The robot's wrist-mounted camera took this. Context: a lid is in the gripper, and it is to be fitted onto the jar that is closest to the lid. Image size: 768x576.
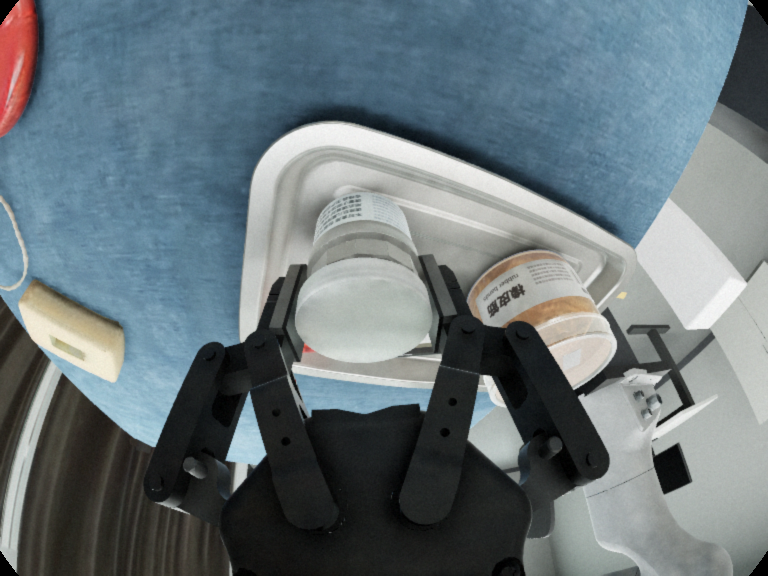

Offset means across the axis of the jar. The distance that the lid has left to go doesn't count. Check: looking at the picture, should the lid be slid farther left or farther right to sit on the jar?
Farther right
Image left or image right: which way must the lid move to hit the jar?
Image right
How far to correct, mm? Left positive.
-1 mm
